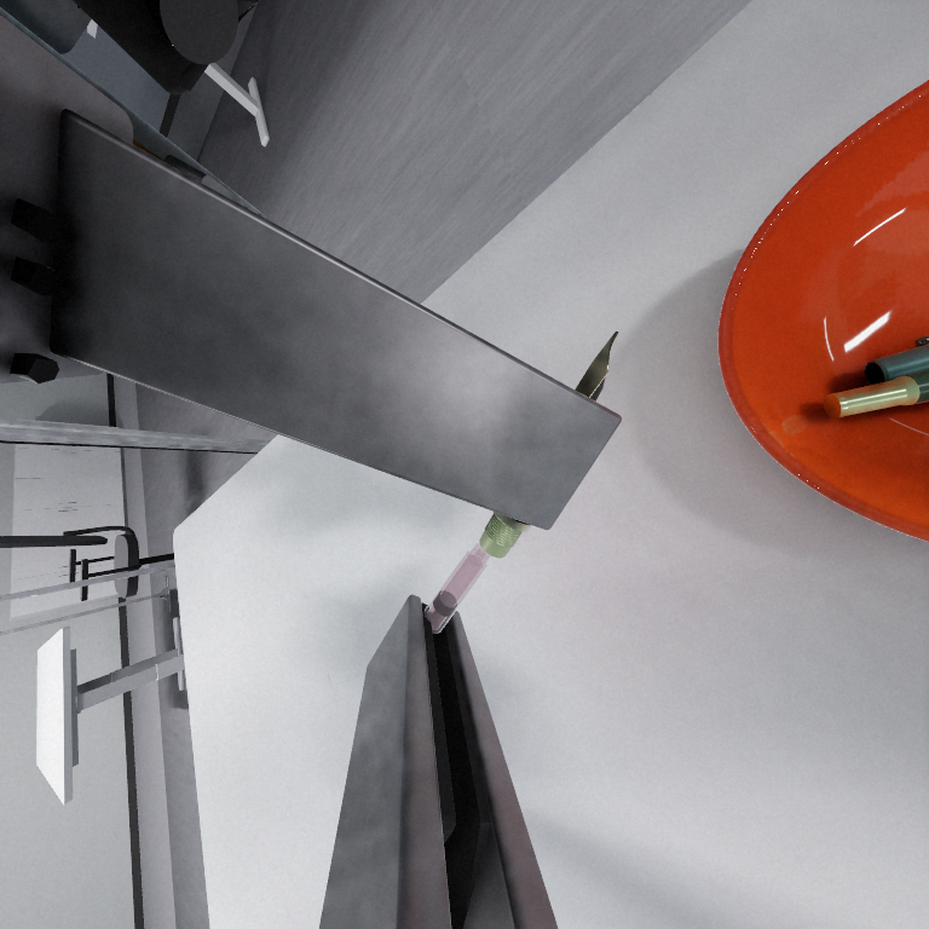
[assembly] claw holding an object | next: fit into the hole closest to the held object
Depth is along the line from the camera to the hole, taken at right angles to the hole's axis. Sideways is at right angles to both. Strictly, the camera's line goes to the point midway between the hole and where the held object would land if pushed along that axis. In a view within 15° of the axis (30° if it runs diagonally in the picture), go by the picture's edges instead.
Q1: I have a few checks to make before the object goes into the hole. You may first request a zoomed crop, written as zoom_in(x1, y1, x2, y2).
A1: zoom_in(420, 520, 550, 650)
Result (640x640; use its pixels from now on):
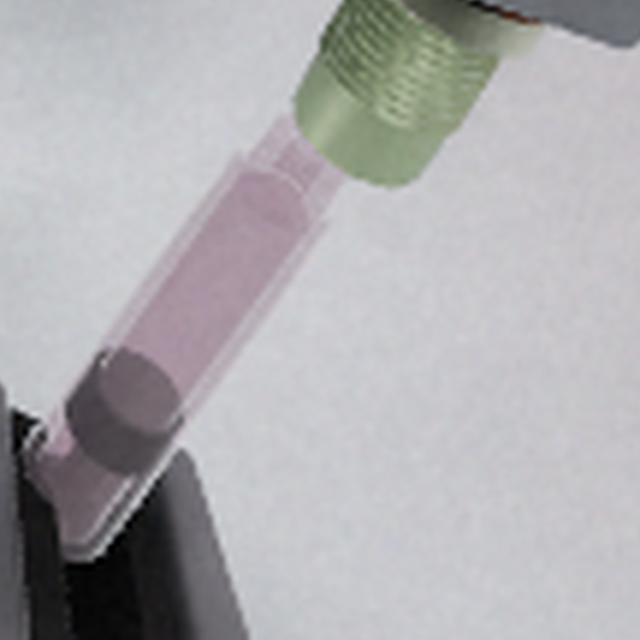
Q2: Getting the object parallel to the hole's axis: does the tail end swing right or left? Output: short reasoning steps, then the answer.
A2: Leading end at (311, 148)
20 mm back along its center line: (136, 394)
If it were straight, that would be at (161, 397)
The difference has a component of 22.5 px left
At about 16.64 px/mm, that's 22.5 / 16.64 = 1.4 mm
Its tail end leans asin(1.4 / 20) = 4° that way, so its leading end points right
Answer: right
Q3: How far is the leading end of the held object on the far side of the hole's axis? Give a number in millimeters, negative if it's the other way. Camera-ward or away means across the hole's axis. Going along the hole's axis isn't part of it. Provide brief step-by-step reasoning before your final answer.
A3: Leading end at (311, 148), hole at (354, 138)
Gap along the axis ≈ 2.8 mm
Pushed straight in, it lands at (334, 110)
Its miss has a component of 12.4 px farther from the camera
Scale that way ≈ 8.18 px/mm
Offset = 12.4 / 8.18 = 1.5 mm
Answer: 1.5
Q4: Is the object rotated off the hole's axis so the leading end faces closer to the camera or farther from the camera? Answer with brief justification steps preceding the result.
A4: Leading end at (311, 148)
20 mm back along its center line: (136, 394)
If it were straight, that would be at (161, 397)
The difference has a component of 13.7 px closer to the camera
At about 11.0 px/mm, that's 13.7 / 11.0 = 1.2 mm
Its tail end leans asin(1.2 / 20) = 3° that way, so its leading end points farther from the camera
Answer: farther
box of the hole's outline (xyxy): [297, 94, 410, 185]
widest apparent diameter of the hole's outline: 131 px
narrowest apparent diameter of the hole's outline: 60 px
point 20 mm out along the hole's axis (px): (196, 396)
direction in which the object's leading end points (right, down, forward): [0.52, -0.82, -0.24]
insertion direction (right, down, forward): [0.45, -0.85, -0.28]
